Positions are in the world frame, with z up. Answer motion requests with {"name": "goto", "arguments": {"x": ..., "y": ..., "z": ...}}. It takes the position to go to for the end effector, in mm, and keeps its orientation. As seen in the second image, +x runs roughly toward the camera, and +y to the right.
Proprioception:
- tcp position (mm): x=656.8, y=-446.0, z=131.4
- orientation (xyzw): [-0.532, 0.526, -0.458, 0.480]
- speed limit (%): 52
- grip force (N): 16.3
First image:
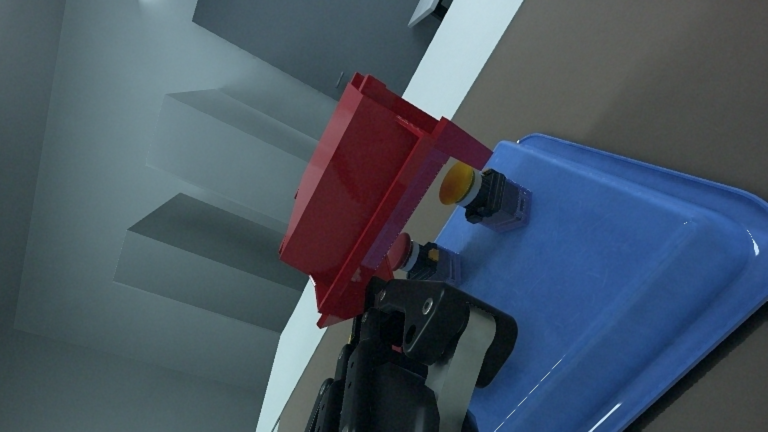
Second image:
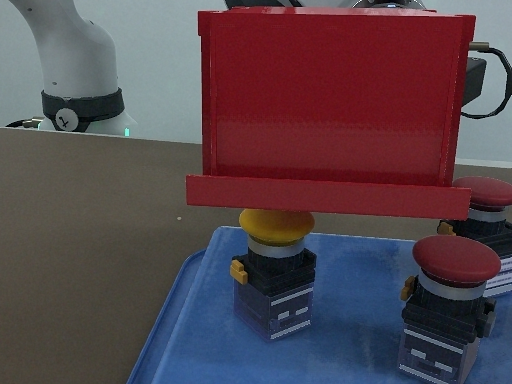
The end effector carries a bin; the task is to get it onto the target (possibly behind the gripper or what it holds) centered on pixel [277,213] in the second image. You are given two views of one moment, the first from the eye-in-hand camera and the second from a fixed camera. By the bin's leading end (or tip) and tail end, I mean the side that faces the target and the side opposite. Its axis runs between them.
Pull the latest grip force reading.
16.3 N

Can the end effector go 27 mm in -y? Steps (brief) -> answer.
Now at x=656.8, y=-446.0, z=131.4
Move by x=0.0, y=-27.0, z=0.0
x: 656.8 + 0.0 = 656.8
y: -446.0 - 27.0 = -473.0
z: 131.4 + 0.0 = 131.4
Answer: {"name": "goto", "arguments": {"x": 656.8, "y": -473.0, "z": 131.4}}
